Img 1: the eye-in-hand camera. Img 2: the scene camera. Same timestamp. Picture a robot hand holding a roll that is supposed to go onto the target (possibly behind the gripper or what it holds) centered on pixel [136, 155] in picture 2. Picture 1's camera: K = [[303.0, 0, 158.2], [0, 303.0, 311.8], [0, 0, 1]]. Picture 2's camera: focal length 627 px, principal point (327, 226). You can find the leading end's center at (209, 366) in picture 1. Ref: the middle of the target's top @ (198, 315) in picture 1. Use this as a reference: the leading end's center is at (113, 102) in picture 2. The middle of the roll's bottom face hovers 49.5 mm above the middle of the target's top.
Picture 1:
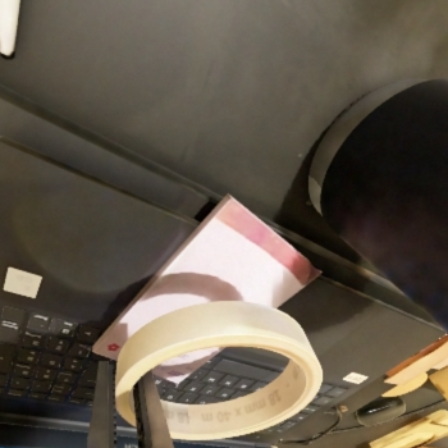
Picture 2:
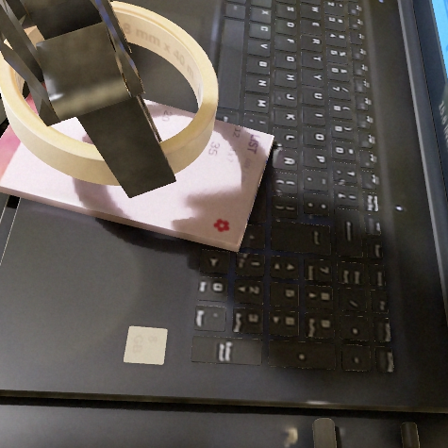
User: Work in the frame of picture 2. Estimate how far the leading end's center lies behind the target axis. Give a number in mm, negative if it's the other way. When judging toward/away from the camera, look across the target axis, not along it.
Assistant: -8.3

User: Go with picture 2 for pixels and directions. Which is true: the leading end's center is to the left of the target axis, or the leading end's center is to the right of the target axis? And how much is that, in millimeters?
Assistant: left, 9.6 mm

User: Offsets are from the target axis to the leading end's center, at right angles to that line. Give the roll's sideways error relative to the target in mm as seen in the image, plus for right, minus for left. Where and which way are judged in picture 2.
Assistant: -9.6 mm

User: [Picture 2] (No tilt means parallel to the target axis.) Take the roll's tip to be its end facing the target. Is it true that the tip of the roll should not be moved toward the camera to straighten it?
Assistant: No

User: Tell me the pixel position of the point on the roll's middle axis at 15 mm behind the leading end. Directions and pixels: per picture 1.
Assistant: (213, 391)

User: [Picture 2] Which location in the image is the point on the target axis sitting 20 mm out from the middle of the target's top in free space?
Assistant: (135, 130)

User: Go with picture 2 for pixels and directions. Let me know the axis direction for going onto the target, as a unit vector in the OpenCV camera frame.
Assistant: [-0.22, 0.56, 0.80]

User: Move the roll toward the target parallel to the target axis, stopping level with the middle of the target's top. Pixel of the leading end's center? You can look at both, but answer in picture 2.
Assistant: (119, 167)

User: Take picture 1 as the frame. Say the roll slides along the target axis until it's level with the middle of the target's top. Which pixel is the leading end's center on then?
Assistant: (191, 303)

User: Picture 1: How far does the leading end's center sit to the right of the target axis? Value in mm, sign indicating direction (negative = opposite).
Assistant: -1.9

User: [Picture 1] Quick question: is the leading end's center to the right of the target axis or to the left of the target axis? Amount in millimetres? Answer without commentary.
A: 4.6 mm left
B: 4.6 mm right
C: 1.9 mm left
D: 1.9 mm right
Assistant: C

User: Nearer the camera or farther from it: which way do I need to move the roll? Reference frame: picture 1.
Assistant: Farther from it.
